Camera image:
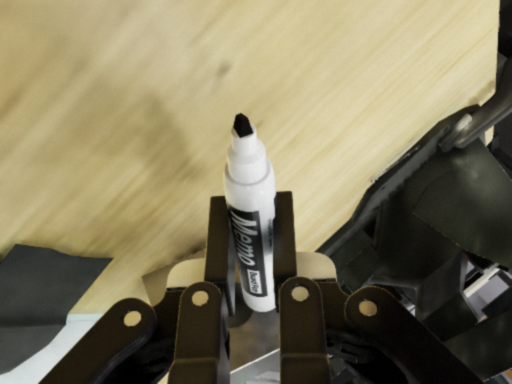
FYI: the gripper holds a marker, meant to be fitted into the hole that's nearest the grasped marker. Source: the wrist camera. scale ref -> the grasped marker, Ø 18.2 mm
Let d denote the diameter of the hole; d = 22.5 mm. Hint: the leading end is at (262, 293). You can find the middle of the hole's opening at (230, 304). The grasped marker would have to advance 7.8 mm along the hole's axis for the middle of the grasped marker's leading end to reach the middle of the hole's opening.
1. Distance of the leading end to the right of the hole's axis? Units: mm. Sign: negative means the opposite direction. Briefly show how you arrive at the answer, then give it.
Leading end at (262, 293), hole at (230, 304)
Gap along the axis ≈ 7.8 mm
Pushed straight in, it lands at (263, 299)
Its miss has a component of 32.9 px to the right
Scale that way ≈ 2.09 px/mm
Offset = 32.9 / 2.09 = 15.7 mm
Answer: +15.7
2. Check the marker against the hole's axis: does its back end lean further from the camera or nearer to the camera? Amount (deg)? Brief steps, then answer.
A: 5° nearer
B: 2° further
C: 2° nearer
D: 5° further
If it were straight, the marker would be seen about 19° from end-on
It's seen about 24° from end-on
Its back end leans 24 - 19 = 5° further from the camera, so its leading end points nearer to the camera
Answer: D
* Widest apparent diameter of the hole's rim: 48 px
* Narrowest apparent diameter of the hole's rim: 45 px
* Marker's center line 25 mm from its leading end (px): (259, 269)
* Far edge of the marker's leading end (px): (258, 276)
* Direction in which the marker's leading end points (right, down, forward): [0.06, 0.59, 0.80]
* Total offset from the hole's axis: 15.8 mm
